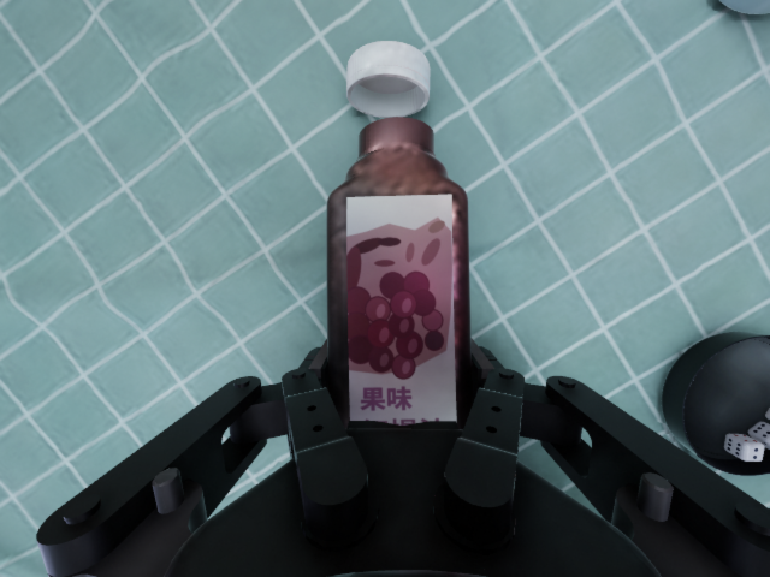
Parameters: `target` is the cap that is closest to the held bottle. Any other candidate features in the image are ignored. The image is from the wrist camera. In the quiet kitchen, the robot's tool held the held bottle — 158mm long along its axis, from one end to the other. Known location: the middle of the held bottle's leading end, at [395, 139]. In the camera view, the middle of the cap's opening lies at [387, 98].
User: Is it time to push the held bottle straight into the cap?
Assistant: Not yet. Swing the held bottle's rear end 3° to the left and 9° further from the camera, pivoting on its leading end. Shift the held bottle 5 mm to the left and 8 mm further from the camera. Then push it straight in.
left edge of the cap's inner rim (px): [350, 97]
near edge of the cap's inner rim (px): [387, 76]
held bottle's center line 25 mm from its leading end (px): [396, 191]
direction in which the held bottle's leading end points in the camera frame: [-0.02, -1.00, 0.04]
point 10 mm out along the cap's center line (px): [387, 120]
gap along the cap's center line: 22 mm
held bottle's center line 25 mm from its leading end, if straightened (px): [394, 193]
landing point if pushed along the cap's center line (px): [397, 90]
